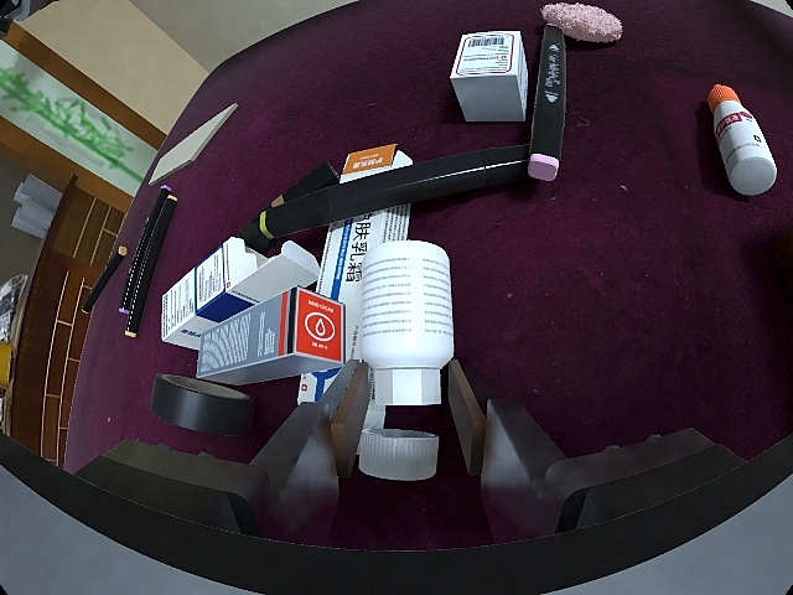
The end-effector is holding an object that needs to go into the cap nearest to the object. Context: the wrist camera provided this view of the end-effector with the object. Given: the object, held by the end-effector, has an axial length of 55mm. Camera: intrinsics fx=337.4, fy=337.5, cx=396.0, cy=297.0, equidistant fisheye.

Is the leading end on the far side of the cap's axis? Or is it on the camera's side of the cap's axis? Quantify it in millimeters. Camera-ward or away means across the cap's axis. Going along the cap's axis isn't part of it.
Unclear from this view: probably between 25 mm to the camera's side and 6 mm to the camera's side. I'd look again from closer, or from another side.
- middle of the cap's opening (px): (400, 433)
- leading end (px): (408, 404)
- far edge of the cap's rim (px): (400, 429)
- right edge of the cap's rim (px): (434, 435)
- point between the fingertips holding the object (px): (408, 381)
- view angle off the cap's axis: 84°
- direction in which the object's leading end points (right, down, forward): [0.01, 0.96, -0.28]
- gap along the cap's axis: 12 mm
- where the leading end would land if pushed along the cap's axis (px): (405, 436)
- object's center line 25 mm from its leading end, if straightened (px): (413, 334)
